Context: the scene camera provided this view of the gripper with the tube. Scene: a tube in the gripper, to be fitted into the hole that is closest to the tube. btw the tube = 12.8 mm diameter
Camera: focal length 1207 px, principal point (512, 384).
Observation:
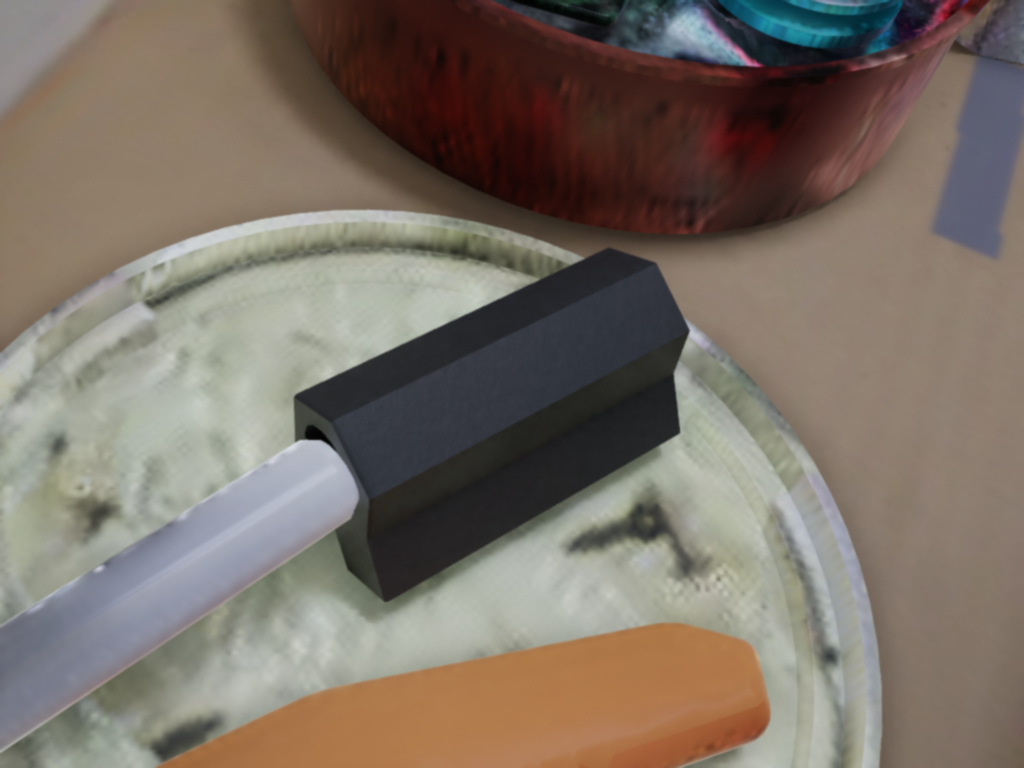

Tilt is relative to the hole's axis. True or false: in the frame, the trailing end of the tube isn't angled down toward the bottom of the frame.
False

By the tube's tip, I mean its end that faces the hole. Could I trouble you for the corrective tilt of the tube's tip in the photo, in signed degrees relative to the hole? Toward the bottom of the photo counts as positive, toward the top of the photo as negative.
+6°

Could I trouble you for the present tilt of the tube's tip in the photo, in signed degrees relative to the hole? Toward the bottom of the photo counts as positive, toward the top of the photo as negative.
-6°

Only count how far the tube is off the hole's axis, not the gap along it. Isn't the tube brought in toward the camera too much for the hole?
Yes

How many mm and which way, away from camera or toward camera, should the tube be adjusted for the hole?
7.2 mm away from the camera.
